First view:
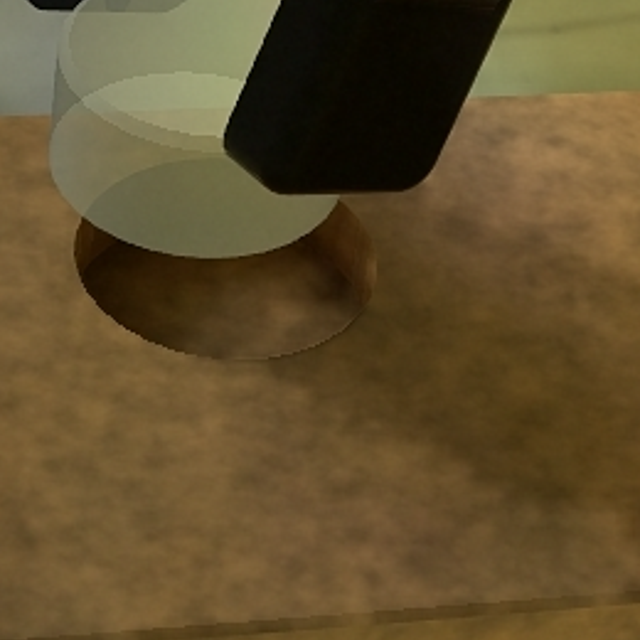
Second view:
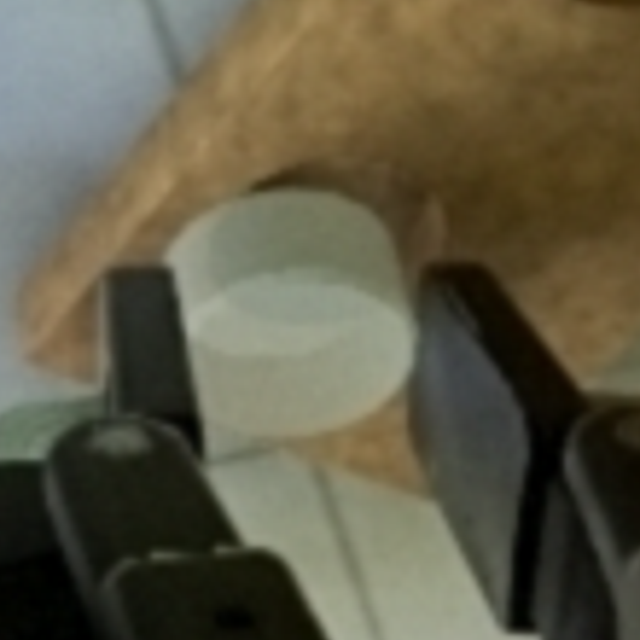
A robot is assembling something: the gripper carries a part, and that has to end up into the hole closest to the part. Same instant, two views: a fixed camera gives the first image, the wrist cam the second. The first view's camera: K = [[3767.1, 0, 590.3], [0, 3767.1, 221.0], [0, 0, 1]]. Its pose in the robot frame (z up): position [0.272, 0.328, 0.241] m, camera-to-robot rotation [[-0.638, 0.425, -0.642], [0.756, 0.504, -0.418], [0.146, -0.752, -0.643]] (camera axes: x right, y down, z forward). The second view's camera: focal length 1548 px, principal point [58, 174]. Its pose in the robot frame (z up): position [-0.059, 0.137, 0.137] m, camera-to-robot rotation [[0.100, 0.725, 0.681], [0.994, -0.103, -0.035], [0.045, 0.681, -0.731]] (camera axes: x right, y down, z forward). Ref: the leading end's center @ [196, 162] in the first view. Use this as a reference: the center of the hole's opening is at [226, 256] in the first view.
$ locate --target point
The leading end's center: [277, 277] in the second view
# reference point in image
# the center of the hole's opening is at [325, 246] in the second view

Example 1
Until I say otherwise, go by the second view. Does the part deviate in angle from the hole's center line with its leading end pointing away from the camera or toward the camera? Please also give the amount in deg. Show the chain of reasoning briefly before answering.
Leading end at [277, 277]
10 mm back along its center line: [290, 343]
If it were straight, that would be at [291, 344]
The difference has a component of 1.5 px toward the camera
At about 5.98 px/mm, that's 1.5 / 5.98 = 0.3 mm
Its rear end leans asin(0.3 / 10) = 2° that way, so its leading end points away from the camera
=> Away, 2°
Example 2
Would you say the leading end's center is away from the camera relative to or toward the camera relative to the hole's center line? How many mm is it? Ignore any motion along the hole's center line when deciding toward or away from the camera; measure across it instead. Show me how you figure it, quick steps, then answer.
The second view: leading end at [277, 277], hole at [325, 246]
The first view: leading end at [196, 162], hole at [226, 256]
Let g be the gap along the axis, d the offset away from the second view's camera, and s the offset to the right in the second view
s ≈ -6.1 mm
In the second view it looks 2.2 mm out along the axis: 0.73 g + 0.68 d + 0.02 s = 2.2
In the first view it looks 8.2 mm out along the axis: 0.75 g - 0.57 d - 0.34 s = 8.2
Solving: g = 5.9 mm, d = -2.9 mm
=> Toward, 2.9 mm
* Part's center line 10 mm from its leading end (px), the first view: [206, 76]
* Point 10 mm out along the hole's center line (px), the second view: [341, 310]
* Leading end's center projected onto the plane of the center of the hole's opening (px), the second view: [270, 240]
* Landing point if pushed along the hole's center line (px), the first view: [191, 211]
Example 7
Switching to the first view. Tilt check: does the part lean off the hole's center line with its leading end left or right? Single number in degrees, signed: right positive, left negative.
0
